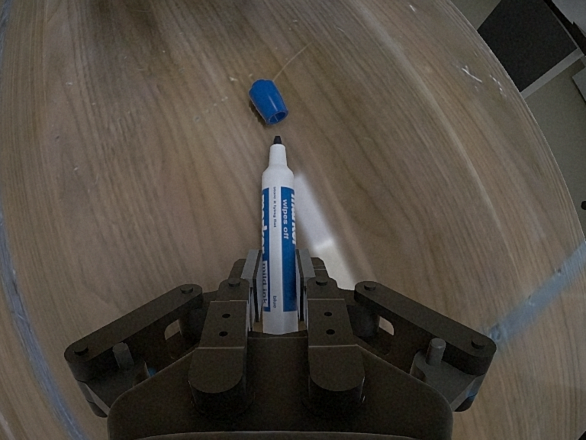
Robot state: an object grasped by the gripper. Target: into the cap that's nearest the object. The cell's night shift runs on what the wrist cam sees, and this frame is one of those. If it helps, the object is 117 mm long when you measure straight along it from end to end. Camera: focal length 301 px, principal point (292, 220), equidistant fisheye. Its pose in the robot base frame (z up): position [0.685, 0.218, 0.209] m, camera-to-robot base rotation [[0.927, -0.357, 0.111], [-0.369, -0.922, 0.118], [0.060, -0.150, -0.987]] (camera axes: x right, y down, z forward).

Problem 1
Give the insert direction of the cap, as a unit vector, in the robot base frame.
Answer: [-0.10, 1.00, 0.00]

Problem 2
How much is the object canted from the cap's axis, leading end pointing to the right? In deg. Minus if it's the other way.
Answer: 24

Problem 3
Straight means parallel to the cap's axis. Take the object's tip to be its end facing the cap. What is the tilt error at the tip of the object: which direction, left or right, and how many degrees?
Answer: Right, 24°

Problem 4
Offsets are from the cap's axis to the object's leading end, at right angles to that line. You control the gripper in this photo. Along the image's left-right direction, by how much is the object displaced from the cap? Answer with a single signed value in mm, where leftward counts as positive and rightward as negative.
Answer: +5.6 mm

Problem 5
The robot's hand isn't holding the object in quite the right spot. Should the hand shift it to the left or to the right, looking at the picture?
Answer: It should shift it to the right.

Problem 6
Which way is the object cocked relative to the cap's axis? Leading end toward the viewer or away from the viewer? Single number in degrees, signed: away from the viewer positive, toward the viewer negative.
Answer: 11

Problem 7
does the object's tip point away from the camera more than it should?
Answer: yes

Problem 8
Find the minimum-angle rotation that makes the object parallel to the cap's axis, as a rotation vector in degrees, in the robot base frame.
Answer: [4, 0, 26]

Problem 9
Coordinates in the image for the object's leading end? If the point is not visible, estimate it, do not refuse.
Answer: (276, 134)

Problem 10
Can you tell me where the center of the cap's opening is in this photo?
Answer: (277, 117)

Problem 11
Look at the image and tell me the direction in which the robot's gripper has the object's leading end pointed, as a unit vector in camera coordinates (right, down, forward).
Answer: [-0.02, -0.97, 0.22]

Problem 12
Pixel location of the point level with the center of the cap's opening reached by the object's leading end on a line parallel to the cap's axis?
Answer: (269, 121)

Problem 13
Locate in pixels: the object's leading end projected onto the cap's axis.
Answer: (285, 131)
